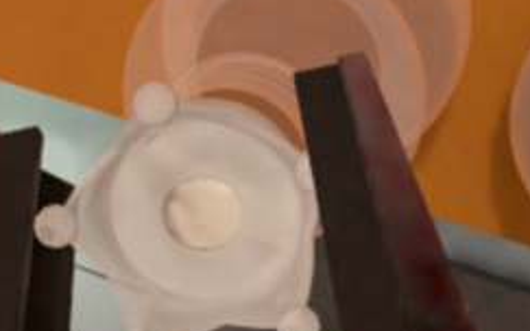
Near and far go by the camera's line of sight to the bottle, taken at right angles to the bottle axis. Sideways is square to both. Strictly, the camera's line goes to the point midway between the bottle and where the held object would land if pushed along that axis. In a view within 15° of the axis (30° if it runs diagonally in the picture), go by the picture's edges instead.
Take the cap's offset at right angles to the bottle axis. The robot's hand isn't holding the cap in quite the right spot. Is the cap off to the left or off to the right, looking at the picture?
It's off to the left.
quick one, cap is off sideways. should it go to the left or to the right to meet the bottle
to the right
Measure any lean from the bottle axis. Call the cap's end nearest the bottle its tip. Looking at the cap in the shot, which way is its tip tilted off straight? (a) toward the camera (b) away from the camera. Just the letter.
b
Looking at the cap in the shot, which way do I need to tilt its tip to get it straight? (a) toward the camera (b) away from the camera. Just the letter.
a
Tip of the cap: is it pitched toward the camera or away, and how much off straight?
Away, 14°
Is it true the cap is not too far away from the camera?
No
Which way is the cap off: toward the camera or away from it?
Away from the camera, 5 mm.
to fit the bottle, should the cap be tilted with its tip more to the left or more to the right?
right
